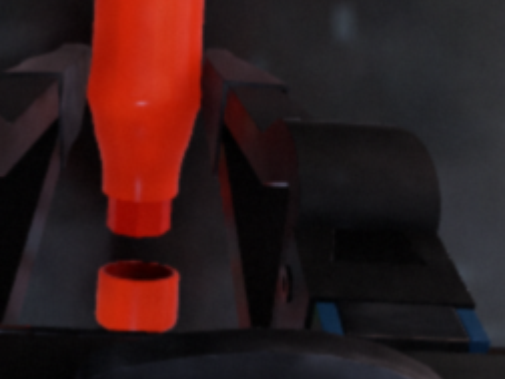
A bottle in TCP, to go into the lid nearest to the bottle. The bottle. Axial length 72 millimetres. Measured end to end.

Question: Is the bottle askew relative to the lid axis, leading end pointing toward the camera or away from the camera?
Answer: Away
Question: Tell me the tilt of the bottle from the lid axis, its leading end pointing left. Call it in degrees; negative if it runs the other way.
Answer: 0
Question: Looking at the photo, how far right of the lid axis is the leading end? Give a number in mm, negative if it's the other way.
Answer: -0.7
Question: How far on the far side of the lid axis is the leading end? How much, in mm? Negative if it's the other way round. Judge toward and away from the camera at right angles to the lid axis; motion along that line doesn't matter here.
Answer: -1.5
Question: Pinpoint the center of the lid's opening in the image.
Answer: (138,270)
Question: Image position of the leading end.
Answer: (138,227)
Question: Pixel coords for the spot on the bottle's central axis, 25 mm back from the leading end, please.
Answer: (143,128)
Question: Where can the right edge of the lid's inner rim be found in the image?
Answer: (173,272)
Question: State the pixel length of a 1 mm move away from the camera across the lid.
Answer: 1.0
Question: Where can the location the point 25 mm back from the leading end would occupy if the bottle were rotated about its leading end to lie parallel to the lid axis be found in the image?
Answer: (144,126)
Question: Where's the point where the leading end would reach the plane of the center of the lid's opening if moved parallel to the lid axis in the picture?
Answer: (135,272)
